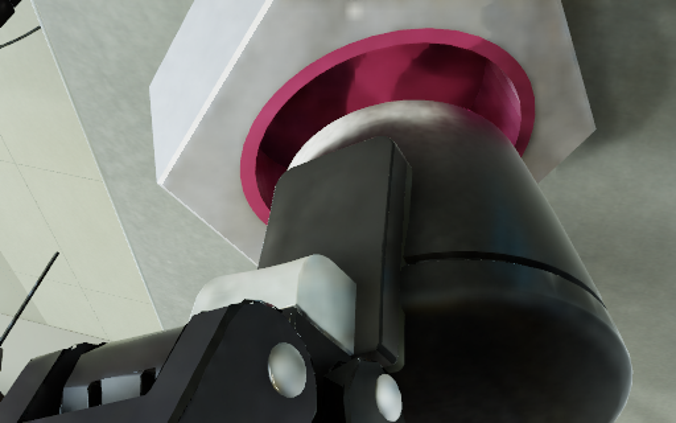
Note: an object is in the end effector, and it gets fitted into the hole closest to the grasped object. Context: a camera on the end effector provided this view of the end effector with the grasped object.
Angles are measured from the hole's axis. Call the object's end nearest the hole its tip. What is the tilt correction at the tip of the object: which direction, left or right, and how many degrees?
Left, 7°
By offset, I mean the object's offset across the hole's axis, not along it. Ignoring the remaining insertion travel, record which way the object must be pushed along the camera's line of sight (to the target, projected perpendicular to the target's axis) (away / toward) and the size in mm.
Toward, 4 mm
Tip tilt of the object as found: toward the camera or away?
As found, the tip is tilted 9° away from the camera.
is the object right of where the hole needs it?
no
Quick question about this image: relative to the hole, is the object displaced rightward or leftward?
It's displaced leftward.
